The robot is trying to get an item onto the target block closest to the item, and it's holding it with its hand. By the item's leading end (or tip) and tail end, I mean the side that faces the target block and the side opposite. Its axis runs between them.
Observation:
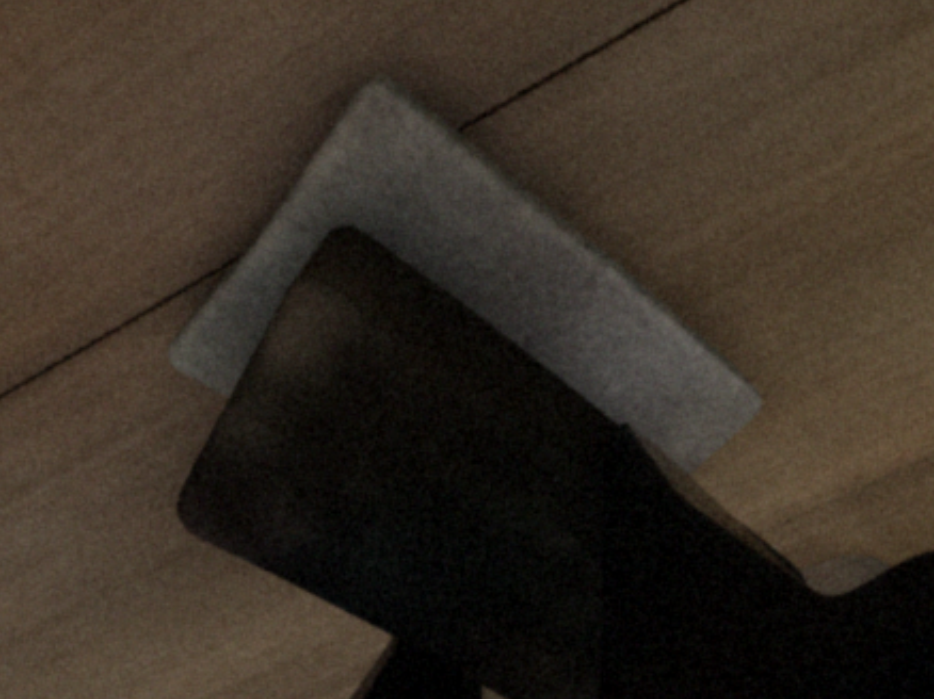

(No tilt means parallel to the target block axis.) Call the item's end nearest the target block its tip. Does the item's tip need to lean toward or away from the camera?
It needs to lean toward the camera.
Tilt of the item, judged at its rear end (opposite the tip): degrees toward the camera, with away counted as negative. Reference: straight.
3°
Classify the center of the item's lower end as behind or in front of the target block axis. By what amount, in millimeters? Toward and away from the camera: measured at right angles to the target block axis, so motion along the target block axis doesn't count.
19.0 mm behind
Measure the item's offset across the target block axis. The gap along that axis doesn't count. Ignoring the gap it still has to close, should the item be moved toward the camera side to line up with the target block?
Yes
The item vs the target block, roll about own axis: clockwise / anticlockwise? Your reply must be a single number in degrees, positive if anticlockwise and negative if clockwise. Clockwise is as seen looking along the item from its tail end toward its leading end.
0
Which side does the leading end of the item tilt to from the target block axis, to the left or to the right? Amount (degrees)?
5 degrees right
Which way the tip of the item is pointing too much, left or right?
It points too much to the right.
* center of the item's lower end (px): (537, 496)
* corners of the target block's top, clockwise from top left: (372, 76), (777, 409), (568, 583), (159, 365)
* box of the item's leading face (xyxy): [237, 240, 793, 674]
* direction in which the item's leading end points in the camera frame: [0.00, -0.41, 0.91]
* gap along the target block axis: 13.8 mm
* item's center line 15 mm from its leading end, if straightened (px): (551, 556)
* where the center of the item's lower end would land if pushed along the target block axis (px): (526, 451)
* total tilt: 6 degrees
